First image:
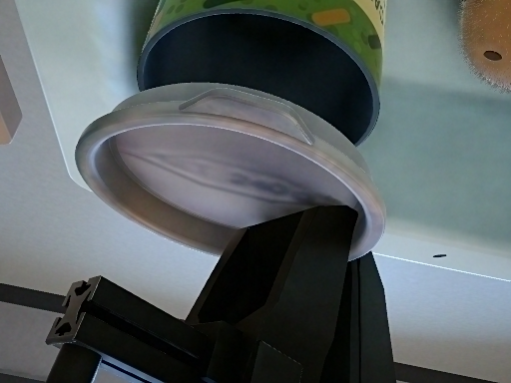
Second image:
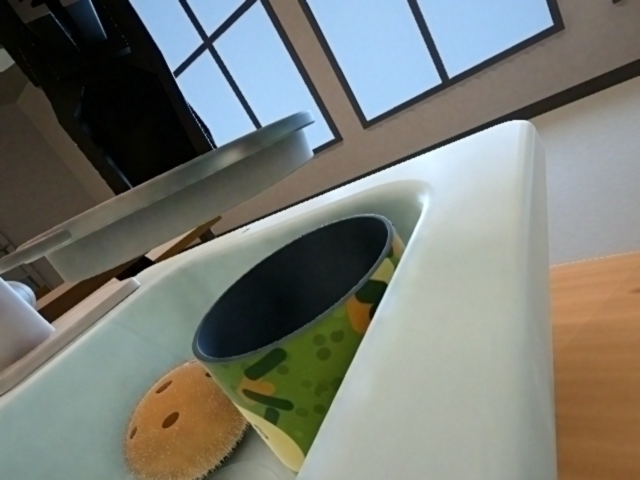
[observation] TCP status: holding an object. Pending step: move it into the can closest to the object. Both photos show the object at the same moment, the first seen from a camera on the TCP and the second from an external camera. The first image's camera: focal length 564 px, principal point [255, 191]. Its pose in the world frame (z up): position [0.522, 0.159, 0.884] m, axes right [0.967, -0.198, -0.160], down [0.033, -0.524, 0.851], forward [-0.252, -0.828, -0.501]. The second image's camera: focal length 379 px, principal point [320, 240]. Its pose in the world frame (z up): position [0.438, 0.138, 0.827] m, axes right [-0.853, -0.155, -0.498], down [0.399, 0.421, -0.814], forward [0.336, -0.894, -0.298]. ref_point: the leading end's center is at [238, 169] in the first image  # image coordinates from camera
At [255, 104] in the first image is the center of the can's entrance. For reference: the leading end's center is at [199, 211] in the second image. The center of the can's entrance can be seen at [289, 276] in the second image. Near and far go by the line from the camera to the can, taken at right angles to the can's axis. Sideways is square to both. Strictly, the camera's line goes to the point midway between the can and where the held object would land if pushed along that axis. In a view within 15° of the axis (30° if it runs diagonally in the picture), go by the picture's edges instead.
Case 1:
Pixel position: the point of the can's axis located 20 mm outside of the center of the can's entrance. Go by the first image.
[242, 167]
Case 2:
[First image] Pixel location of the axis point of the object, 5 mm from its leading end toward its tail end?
[233, 189]
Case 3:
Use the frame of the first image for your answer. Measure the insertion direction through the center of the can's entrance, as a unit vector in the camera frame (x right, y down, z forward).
[0.16, -0.85, 0.50]
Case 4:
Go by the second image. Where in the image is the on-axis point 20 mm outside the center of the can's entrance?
[250, 216]
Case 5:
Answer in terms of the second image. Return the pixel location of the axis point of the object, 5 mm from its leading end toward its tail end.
[188, 191]
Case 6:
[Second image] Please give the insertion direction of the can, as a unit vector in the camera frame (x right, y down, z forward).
[0.50, 0.81, 0.30]
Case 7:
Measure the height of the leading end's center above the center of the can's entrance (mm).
28.8
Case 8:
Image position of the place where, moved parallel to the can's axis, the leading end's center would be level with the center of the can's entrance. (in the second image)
[267, 306]
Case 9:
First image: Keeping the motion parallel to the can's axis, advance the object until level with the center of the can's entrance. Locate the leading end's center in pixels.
[259, 69]
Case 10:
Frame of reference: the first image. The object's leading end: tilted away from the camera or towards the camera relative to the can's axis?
towards
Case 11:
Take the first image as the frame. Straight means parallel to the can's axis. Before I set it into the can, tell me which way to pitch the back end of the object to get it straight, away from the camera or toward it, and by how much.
Toward the camera by 4°
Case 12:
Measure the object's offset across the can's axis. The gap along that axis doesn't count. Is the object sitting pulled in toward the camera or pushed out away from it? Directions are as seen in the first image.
Pulled in toward the camera, 13.0 mm.
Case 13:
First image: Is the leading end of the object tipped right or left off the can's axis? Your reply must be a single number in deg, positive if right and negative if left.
+3
